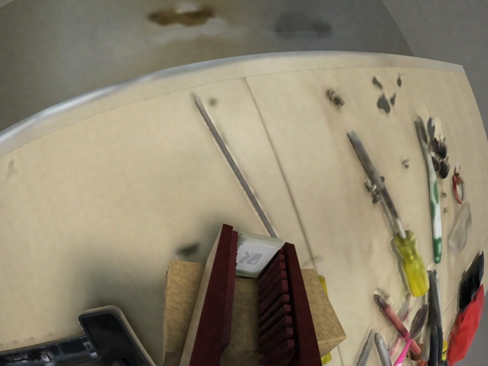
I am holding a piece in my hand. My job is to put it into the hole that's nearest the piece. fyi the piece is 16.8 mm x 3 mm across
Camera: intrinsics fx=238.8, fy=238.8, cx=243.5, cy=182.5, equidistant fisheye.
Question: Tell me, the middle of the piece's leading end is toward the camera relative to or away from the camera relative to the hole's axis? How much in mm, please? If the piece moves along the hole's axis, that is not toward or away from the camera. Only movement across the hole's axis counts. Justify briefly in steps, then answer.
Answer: Leading end at (238, 273), hole at (237, 275)
Gap along the axis ≈ 2.1 mm
Pushed straight in, it lands at (237, 276)
Its miss has a component of 1.0 px toward the camera
Scale that way ≈ 1.62 px/mm
Offset = 1.0 / 1.62 = 0.6 mm
So: toward, 0.6 mm
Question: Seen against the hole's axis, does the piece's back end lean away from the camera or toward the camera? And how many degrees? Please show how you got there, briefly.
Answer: Leading end at (238, 273)
20 mm back along its center line: (256, 247)
If it were straight, that would be at (252, 239)
The difference has a component of 4.6 px toward the camera
At about 1.61 px/mm, that's 4.6 / 1.61 = 2.9 mm
Its back end leans asin(2.9 / 20) = 8° that way, so its leading end points away from the camera
So: toward, 8 degrees
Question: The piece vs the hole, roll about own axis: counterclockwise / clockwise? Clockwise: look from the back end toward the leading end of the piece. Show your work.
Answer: Across its leading end, its midline runs from (220, 269) to (256, 275)
Matched to the hole, that would run from (220, 271) to (256, 274)
So it's rolled about 4° clockwise
So: clockwise
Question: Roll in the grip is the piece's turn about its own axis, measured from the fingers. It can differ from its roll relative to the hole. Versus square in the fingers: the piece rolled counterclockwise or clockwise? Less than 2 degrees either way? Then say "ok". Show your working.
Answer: Across its leading end, its midline runs from (220, 269) to (256, 275)
Square in the fingers, that would run from (220, 268) to (256, 277)
So it's rolled about 6° counterclockwise
So: counterclockwise
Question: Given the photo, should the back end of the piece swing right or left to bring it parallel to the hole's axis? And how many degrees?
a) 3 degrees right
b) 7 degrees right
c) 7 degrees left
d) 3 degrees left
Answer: c
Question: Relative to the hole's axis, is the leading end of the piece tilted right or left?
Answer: left
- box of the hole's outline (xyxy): [217, 270, 256, 278]
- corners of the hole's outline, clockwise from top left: (217, 270), (255, 272), (256, 278), (218, 276)
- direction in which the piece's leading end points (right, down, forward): [-0.36, 0.75, 0.56]
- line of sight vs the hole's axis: 43 degrees
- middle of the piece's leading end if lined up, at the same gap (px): (238, 272)
